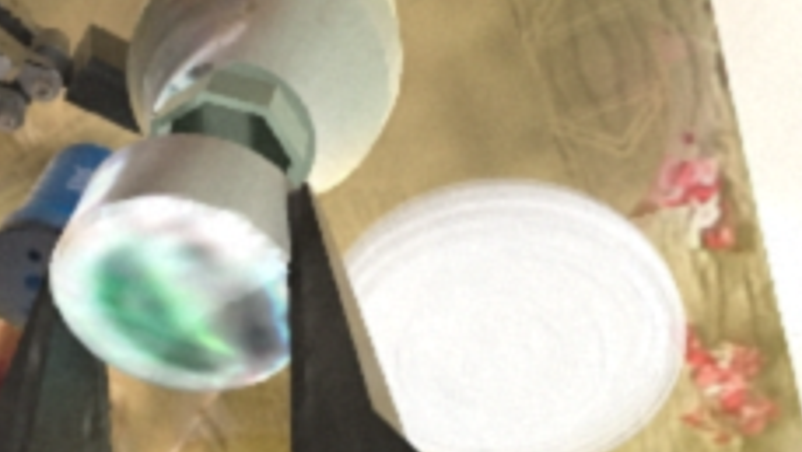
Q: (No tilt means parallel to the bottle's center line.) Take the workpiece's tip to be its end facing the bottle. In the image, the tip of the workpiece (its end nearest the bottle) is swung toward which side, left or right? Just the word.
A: left
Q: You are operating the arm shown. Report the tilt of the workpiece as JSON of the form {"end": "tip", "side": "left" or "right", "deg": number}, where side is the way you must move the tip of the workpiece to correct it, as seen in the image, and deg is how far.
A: {"end": "tip", "side": "right", "deg": 4}
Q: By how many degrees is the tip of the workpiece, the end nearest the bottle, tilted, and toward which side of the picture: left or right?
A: 4° to the left
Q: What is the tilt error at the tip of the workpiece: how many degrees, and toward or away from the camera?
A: 9° toward the camera
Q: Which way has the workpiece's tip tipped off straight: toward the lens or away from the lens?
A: Toward the lens, by 9°.
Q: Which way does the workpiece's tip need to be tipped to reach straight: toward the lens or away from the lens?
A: Away from the lens, by 9°.
